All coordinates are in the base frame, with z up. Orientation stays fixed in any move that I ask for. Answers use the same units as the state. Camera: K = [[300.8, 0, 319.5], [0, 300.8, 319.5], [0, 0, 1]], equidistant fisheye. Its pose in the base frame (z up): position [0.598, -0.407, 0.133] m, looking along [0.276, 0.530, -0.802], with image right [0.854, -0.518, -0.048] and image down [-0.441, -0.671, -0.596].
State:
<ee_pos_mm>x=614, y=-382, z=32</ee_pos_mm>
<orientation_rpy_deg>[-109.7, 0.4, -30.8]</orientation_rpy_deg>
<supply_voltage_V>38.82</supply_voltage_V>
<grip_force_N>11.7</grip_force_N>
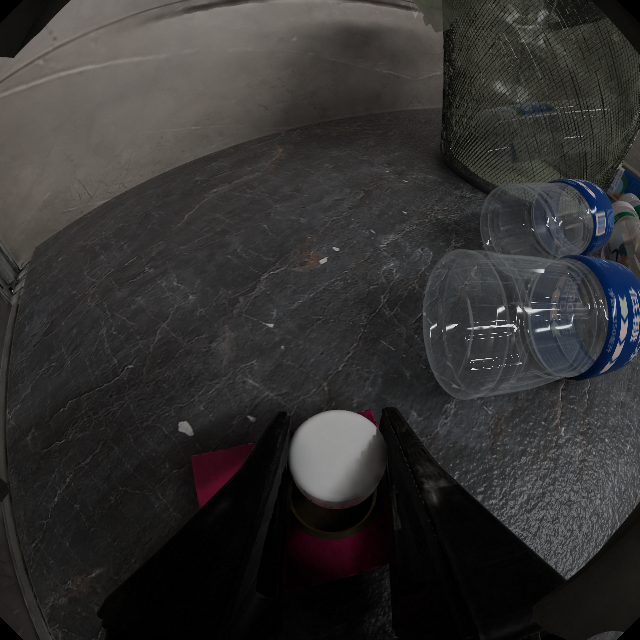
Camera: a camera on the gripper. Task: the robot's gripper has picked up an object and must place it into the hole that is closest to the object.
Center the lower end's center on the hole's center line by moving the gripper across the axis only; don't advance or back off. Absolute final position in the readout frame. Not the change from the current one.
x=608, y=-388, z=32
